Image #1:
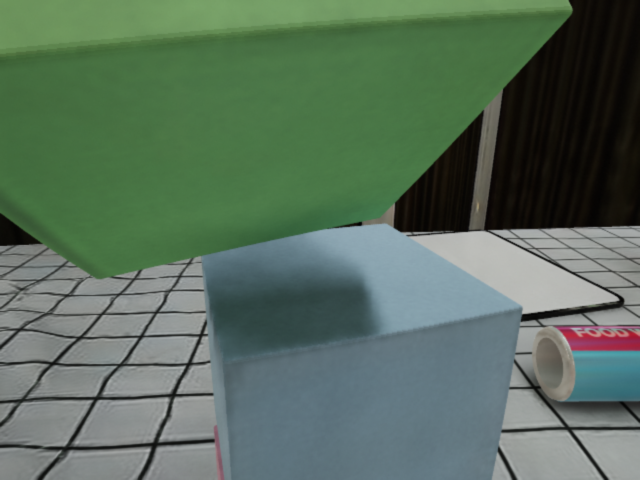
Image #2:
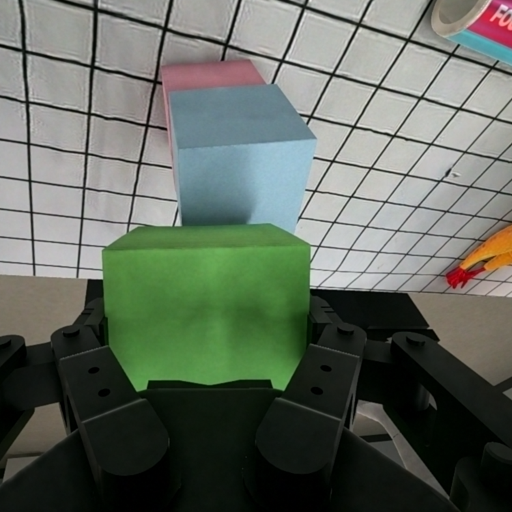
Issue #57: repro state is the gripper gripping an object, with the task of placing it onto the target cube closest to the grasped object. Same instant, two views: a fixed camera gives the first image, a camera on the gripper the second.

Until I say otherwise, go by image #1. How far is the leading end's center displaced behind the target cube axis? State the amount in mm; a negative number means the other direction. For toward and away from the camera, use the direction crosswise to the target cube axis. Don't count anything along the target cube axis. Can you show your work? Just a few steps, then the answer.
Image #1: leading end at (261, 191), target cube at (333, 267)
Image #2: leading end at (205, 287), target cube at (243, 202)
Let g be the gap along the axis, d the offset away from image #1's camera, and s the offset to the right in image #1
s ≈ -15.4 mm
In image #1 it looks 12.8 mm out along the axis: 0.92 g + 0.39 d + 0.03 s = 12.8
In image #2 it looks 37.2 mm out along the axis: 0.66 g - 0.61 d + 0.44 s = 37.2
Solving: g = 30.8 mm, d = -38.7 mm
=> -38.7

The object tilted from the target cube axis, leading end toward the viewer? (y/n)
Yes

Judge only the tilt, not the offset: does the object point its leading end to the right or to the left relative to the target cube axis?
Right

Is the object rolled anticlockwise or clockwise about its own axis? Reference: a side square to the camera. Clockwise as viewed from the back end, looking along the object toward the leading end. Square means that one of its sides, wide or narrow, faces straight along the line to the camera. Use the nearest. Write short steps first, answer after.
Across its leading end, its midline runs from (25, 234) to (442, 159)
Square to the camera, that would run from (46, 245) to (456, 143)
So it's rolled about 10° anticlockwise
=> Anticlockwise

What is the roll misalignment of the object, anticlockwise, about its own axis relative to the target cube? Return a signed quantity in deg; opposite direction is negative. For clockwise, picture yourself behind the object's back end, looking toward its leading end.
-2

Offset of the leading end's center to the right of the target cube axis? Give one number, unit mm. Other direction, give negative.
-15.4

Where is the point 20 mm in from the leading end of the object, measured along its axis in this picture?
(235, 94)

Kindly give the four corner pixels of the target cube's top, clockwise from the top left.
(196, 240), (386, 221), (529, 306), (220, 364)

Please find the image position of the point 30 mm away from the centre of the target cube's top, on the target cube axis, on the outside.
(335, 161)

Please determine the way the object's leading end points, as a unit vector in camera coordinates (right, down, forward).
[0.27, 0.93, -0.24]

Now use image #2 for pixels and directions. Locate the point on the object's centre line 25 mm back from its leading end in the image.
(206, 301)

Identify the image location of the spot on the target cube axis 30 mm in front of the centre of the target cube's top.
(256, 240)

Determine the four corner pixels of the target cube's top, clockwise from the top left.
(175, 150), (319, 138), (293, 240), (183, 252)

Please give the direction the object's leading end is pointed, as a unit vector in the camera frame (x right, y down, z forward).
[-0.02, -0.15, 0.99]

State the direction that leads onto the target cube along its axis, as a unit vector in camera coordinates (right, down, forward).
[-0.14, -0.70, 0.70]

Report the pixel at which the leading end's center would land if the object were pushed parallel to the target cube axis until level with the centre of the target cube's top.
(198, 247)

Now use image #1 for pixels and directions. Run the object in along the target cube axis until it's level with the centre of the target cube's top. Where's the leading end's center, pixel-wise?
(267, 344)

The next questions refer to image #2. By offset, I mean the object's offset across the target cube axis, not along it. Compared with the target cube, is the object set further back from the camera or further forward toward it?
Further back

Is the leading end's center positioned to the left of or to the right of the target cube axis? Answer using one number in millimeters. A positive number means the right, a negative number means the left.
-32.1
